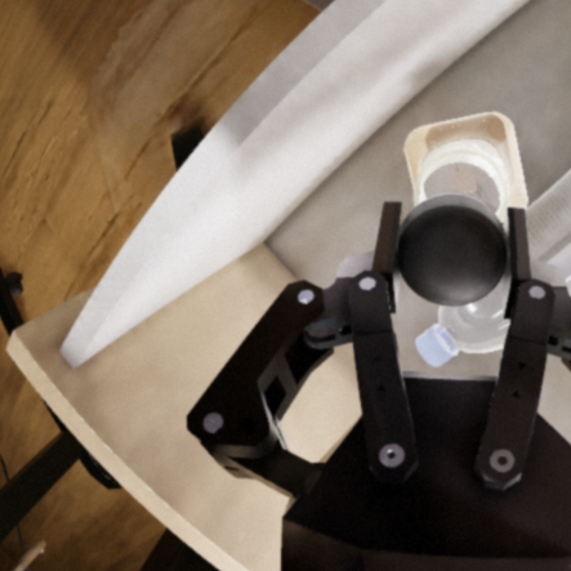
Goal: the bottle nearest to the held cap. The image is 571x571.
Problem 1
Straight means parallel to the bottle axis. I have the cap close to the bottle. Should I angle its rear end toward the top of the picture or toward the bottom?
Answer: Top
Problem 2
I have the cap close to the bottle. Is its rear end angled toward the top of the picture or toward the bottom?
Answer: Bottom
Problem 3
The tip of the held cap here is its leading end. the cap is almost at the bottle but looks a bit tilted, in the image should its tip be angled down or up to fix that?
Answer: its tip should be angled down.
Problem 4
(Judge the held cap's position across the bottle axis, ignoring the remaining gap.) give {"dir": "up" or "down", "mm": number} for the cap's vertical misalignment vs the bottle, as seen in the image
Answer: {"dir": "down", "mm": 15}
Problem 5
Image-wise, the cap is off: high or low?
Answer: Low
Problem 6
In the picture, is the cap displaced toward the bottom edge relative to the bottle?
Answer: Yes
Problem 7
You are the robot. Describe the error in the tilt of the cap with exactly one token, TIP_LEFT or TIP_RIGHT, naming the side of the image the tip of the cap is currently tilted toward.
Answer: TIP_LEFT
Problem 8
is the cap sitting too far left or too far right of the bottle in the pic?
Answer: too far left
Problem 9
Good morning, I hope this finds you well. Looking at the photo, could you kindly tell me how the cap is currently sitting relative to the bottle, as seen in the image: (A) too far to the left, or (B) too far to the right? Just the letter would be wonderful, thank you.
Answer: A
